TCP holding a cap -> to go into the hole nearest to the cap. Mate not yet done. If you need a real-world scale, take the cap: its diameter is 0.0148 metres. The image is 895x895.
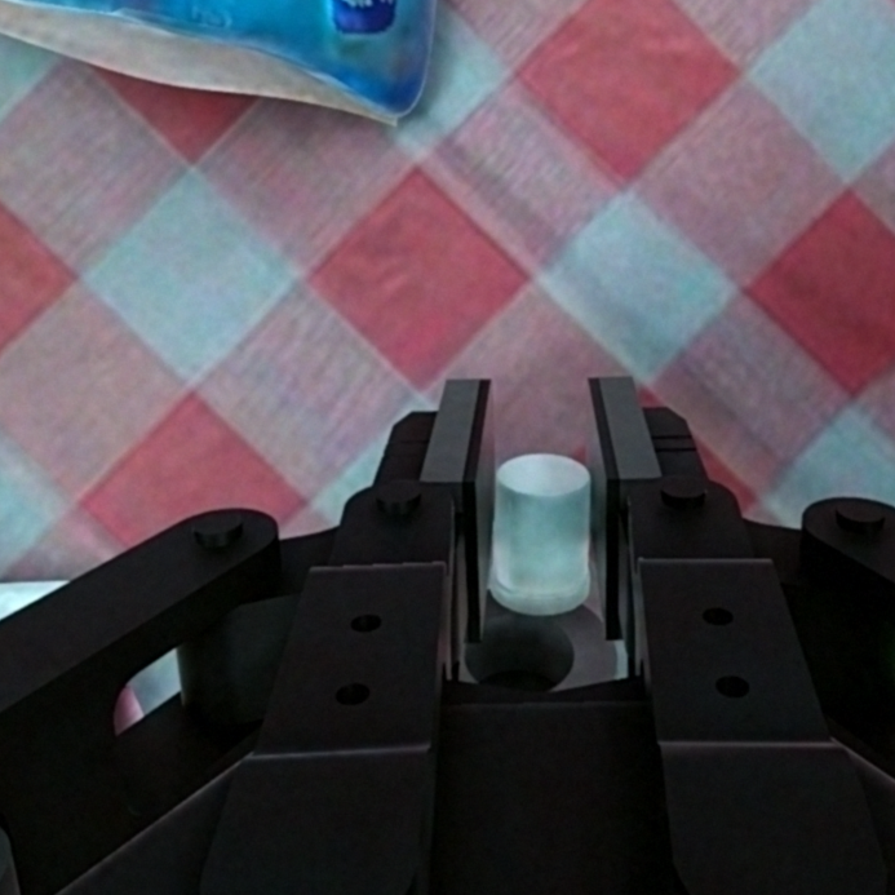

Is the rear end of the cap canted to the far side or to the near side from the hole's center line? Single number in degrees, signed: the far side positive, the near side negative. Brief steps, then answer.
If it were straight, the cap would be seen about 49° from end-on
It's seen about 58° from end-on
Its rear end leans 58 - 49 = 9° to the far side, so its leading end points to the near side
=> 9
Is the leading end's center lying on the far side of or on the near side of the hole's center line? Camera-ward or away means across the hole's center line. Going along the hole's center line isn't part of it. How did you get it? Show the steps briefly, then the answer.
Leading end at (539, 587), hole at (519, 653)
Gap along the axis ≈ 4.0 mm
Pushed straight in, it lands at (538, 607)
Its miss has a component of 46.4 px to the far side
Scale that way ≈ 4.89 px/mm
Offset = 46.4 / 4.89 = 9.5 mm
=> far side
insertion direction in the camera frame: [-0.05, 0.89, 0.44]
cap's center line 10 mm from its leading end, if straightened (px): (542, 534)
